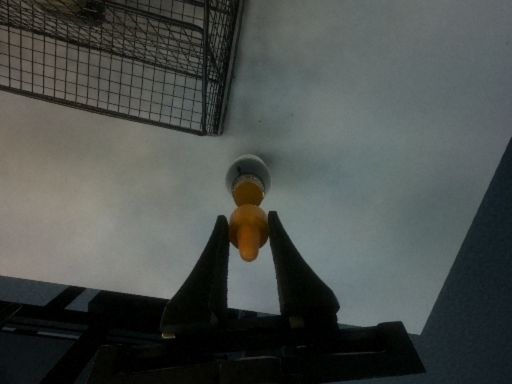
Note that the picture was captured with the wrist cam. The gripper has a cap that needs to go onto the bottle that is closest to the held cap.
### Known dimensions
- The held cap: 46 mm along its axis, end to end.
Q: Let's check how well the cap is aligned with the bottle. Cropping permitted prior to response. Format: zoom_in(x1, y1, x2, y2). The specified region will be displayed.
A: zoom_in(200, 160, 320, 280)
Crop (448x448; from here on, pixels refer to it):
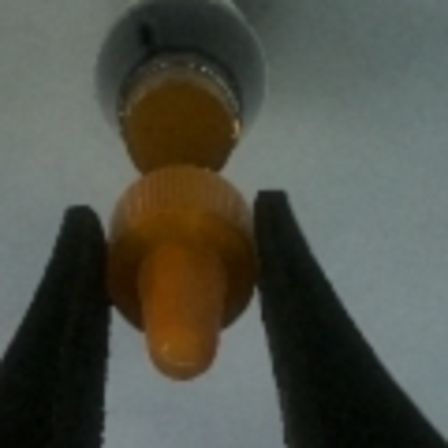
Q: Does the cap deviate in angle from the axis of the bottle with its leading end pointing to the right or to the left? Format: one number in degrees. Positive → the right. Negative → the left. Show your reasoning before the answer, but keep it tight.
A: Leading end at (181,231)
30 mm back along its center line: (182,308)
If it were straight, that would be at (181,295)
The difference has a component of 1.2 px to the right
At about 5.59 px/mm, that's 1.2 / 5.59 = 0.2 mm
Its back end leans asin(0.2 / 30) = 0° that way
=> 0
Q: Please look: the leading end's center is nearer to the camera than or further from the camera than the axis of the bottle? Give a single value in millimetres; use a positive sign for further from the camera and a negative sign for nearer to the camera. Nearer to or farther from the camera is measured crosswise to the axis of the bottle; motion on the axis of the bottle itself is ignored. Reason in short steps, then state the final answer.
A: Leading end at (181,231), bottle at (179,137)
Gap along the axis ≈ 15.6 mm
Pushed straight on, it lands at (181,206)
Its miss has a component of 69.2 px further from the camera
Scale that way ≈ 4.08 px/mm
Offset = 69.2 / 4.08 = 17.0 mm
=> +17.0
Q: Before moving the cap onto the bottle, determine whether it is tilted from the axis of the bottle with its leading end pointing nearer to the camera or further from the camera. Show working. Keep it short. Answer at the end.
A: If it were straight, the cap would be seen about 22° from end-on
It's seen about 27° from end-on
Its back end leans 27 - 22 = 5° further from the camera, so its leading end points nearer to the camera
=> Nearer
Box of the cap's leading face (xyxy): [108, 164, 253, 295]
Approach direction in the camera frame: [-0.03, -0.24, 0.97]
